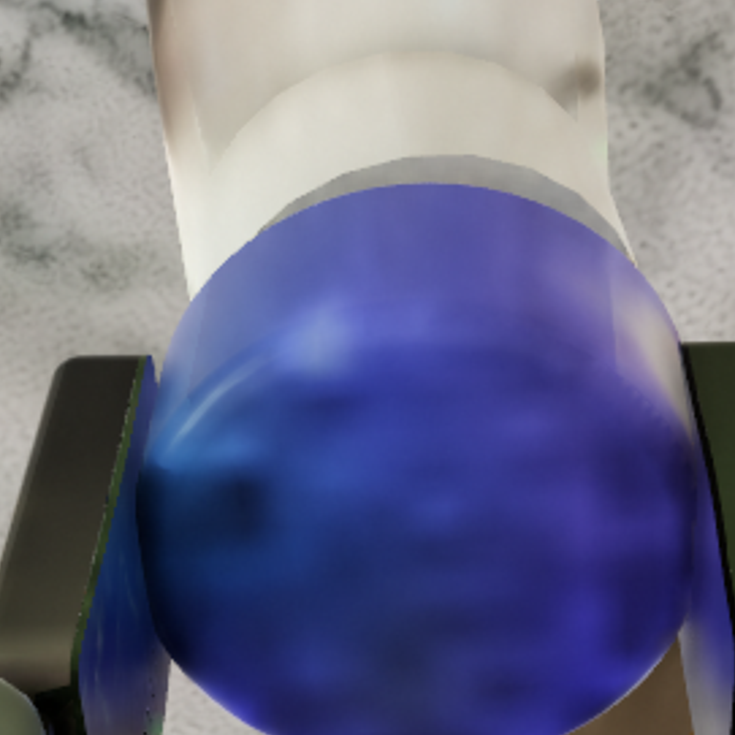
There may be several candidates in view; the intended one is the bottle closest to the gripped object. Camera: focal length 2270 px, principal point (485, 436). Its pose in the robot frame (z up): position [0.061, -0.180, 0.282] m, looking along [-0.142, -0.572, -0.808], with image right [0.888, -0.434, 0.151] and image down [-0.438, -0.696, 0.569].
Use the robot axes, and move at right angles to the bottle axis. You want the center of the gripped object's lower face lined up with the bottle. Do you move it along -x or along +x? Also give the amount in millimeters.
+x, 0.1 mm

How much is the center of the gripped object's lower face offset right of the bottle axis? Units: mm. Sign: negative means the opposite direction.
-1.0

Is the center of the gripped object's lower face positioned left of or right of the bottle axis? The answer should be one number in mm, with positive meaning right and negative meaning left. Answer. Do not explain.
-1.0

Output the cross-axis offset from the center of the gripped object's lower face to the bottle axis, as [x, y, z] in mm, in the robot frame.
[0.1, -3.5, 0.0]

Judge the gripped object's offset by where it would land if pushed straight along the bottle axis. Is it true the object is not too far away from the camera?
Yes

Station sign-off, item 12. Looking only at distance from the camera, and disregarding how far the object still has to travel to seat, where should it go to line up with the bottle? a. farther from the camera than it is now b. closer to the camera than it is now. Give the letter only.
a

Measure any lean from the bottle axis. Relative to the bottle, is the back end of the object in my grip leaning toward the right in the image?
No
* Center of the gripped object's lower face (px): (424, 418)
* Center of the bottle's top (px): (425, 360)
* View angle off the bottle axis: 33.8°
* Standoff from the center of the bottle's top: 12.3 mm
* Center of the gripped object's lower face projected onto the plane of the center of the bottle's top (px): (403, 328)
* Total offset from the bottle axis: 3.5 mm
